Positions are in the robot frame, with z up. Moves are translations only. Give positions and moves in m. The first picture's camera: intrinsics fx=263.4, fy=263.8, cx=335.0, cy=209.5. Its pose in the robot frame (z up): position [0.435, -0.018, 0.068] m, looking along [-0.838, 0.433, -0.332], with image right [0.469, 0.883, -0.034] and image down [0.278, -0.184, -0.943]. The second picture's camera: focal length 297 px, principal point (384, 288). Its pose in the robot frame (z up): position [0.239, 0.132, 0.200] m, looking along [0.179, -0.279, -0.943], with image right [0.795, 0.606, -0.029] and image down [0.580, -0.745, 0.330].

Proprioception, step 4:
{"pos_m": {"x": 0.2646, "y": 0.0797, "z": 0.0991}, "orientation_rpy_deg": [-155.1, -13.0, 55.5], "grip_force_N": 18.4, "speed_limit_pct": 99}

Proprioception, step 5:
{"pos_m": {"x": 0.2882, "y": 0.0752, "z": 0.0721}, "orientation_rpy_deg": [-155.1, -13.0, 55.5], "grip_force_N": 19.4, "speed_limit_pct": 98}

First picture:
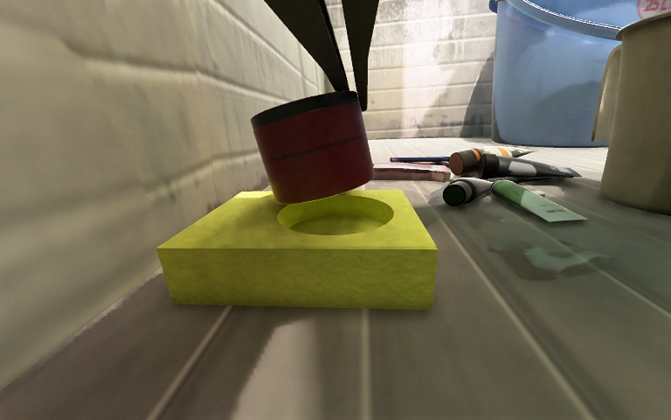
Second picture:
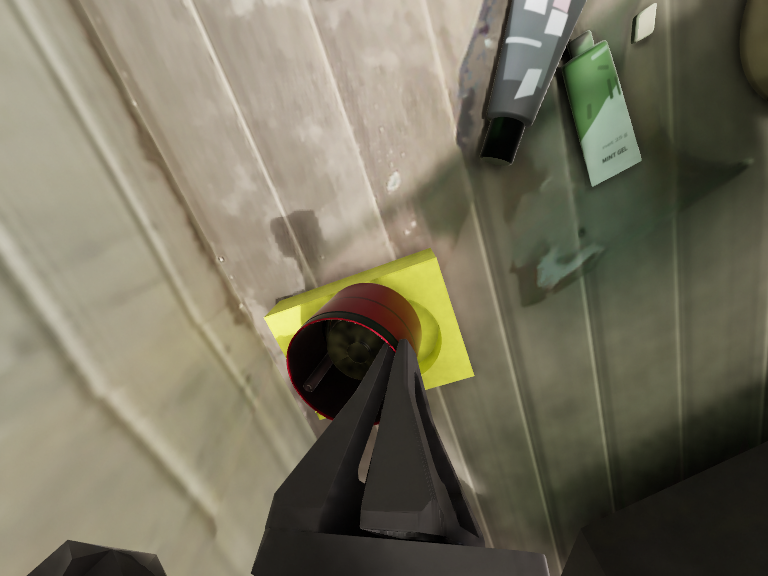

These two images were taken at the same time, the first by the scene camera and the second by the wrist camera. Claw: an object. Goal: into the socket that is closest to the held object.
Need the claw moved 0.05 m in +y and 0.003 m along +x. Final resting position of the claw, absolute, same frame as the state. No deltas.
{"x": 0.2912, "y": 0.1252, "z": 0.0721}

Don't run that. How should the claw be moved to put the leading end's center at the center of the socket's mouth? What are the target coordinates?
{"x": 0.3082, "y": 0.0717, "z": 0.0627}

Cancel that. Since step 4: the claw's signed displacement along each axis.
{"x": 0.0236, "y": -0.0045, "z": -0.0270}
